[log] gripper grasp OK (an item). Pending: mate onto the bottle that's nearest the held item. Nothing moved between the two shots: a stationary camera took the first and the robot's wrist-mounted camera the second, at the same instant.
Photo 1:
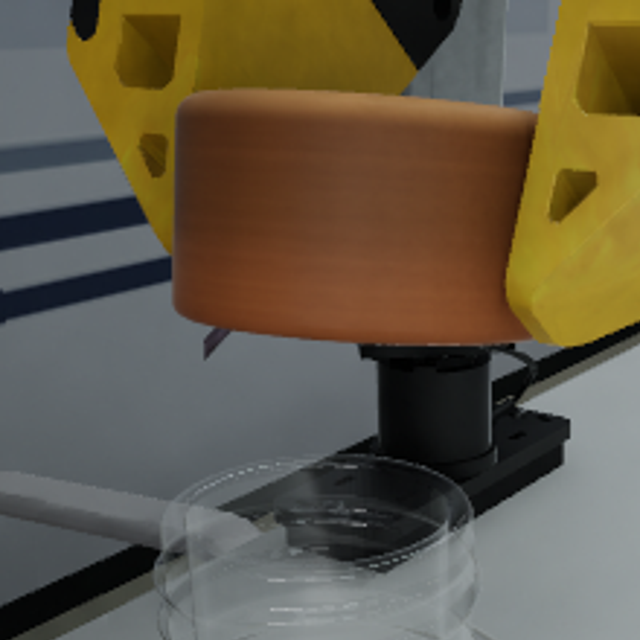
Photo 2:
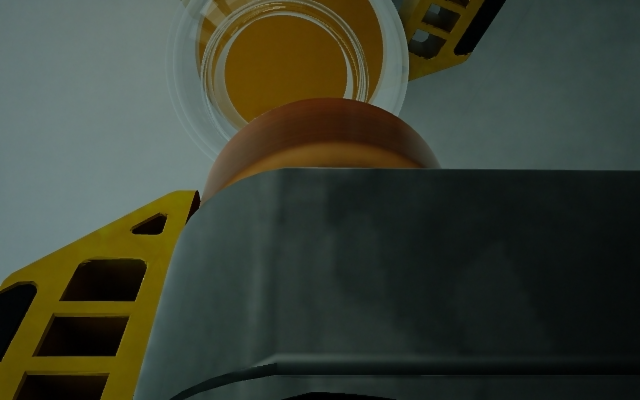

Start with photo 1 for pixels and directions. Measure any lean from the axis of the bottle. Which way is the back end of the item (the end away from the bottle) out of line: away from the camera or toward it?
Away from the camera
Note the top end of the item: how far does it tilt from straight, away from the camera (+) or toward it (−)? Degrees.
8.0°
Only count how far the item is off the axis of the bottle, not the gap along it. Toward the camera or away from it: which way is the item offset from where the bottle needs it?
Away
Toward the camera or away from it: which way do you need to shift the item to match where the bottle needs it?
Toward
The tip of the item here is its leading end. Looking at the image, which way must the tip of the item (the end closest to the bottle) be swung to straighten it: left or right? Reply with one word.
right
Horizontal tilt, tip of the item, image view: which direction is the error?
Left
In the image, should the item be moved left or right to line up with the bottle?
Left
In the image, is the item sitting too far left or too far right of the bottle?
Right
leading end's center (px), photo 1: (367, 322)
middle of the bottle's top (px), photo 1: (318, 505)
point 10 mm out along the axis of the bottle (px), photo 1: (314, 423)
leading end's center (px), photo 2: (325, 212)
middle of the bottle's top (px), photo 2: (283, 87)
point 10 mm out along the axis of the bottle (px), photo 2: (281, 93)
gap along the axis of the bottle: 15.5 mm
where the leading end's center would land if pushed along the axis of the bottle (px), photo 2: (323, 191)
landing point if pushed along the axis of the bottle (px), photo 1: (370, 434)
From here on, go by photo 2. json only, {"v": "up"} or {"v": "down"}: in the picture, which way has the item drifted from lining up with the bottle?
{"v": "down"}
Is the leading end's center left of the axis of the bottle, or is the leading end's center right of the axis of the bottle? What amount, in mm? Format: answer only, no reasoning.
8.7 mm right
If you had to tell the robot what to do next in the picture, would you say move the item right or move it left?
I'd say move it left.
